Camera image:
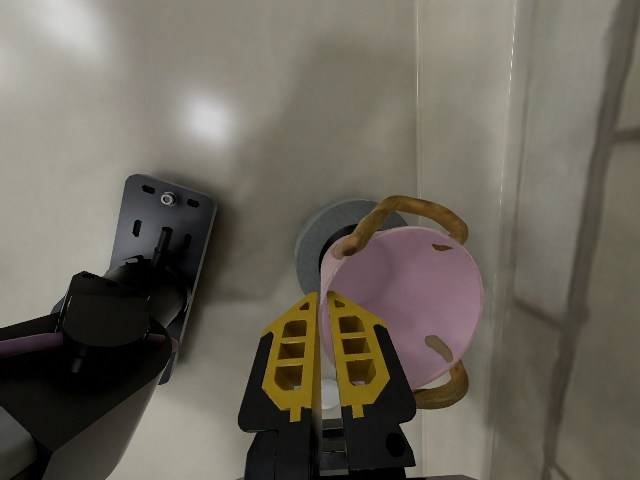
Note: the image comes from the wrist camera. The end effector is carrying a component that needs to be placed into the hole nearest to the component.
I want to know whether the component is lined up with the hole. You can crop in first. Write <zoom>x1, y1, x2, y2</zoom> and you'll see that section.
<zoom>270, 190, 450, 370</zoom>
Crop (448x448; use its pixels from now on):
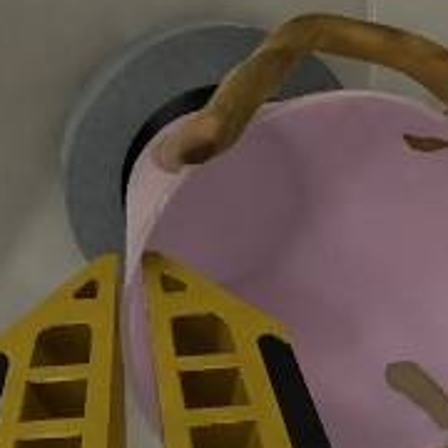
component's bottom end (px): (216, 198)
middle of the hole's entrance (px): (219, 182)
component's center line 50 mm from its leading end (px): (267, 245)
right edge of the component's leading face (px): (302, 193)
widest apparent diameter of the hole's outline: 200 px
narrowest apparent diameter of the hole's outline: 181 px
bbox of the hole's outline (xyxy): [120, 83, 313, 273]
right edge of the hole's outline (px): (313, 177)
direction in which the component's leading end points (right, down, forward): [-0.15, -0.16, 0.98]
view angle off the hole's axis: 26.1°
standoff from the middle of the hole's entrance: 5.8 mm
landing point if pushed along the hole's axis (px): (211, 192)
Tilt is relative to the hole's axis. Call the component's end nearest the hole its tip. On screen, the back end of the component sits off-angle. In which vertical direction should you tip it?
Down
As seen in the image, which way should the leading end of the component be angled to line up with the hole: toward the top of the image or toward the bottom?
top
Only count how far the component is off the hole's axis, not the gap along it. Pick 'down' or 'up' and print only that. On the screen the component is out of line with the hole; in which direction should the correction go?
up
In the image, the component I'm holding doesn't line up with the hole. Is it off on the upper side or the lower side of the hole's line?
lower
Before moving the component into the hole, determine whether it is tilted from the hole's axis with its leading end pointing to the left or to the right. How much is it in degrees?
left, 0.8°
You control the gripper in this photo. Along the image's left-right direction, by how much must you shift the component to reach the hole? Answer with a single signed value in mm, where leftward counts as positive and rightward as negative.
-2.9 mm
